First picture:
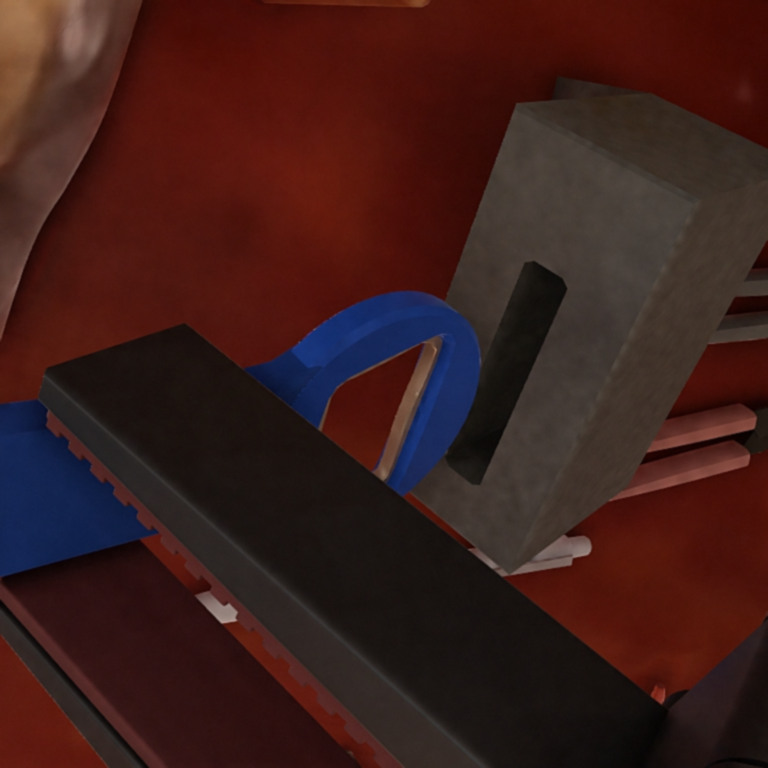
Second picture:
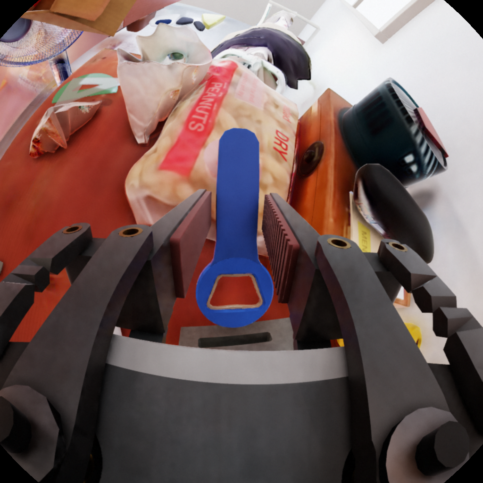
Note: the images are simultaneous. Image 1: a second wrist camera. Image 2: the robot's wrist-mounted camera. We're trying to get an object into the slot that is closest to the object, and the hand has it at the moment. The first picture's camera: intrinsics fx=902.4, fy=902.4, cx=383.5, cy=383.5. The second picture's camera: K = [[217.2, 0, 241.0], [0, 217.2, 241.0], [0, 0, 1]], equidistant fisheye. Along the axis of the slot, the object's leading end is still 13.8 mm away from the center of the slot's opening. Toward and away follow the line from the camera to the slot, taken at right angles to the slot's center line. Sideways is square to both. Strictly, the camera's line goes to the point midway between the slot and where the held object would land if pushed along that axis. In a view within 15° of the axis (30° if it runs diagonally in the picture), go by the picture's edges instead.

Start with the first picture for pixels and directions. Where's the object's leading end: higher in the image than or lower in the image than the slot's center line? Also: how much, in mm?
Lower, 0.3 mm
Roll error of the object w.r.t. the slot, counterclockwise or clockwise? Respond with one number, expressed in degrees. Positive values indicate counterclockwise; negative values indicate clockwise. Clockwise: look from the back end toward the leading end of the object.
1
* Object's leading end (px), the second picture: (234, 326)
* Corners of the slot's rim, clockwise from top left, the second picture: (198, 338), (269, 331), (272, 340), (197, 347)
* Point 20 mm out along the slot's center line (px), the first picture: (441, 408)
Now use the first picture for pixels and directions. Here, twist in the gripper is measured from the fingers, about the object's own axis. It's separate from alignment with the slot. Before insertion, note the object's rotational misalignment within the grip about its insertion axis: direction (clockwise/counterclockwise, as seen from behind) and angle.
Counterclockwise, 8°
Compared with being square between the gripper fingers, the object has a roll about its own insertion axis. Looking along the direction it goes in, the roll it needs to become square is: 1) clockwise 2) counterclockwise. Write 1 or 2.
1
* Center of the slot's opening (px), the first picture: (501, 380)
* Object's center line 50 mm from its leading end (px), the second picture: (236, 252)
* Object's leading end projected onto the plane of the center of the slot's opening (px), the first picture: (501, 381)
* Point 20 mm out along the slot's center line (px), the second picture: (234, 318)
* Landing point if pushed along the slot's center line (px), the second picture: (234, 340)
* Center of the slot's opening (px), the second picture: (235, 340)
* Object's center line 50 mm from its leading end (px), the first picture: (242, 444)
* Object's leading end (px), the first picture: (461, 400)
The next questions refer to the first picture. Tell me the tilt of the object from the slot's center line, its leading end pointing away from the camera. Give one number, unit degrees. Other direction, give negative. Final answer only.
-3
